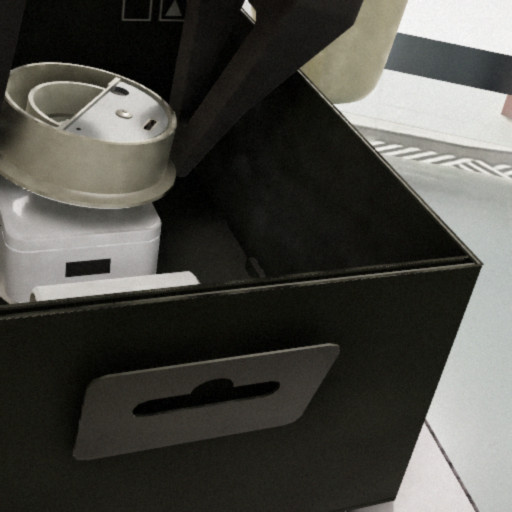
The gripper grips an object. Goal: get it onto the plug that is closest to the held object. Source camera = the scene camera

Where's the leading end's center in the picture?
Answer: (79, 158)

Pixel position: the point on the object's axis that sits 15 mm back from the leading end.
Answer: (88, 112)

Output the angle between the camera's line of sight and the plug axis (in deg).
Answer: 59°

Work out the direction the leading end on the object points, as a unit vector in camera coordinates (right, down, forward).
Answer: [-0.29, 0.81, 0.50]

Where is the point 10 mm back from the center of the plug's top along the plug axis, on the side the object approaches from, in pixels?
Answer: (71, 155)

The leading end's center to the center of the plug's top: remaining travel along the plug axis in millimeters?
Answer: 10 mm

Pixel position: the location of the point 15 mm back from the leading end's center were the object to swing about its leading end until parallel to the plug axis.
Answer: (81, 112)

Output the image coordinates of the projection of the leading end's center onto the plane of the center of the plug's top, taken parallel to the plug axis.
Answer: (77, 187)

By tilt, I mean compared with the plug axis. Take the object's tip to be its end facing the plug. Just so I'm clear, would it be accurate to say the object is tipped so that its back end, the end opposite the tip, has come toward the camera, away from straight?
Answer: No

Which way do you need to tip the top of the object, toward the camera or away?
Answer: toward

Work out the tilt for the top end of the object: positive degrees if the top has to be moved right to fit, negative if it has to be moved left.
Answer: -8°

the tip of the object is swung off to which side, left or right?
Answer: left

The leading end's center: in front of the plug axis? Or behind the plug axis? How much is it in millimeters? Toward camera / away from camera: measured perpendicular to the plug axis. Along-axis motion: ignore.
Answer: In front, 2 mm
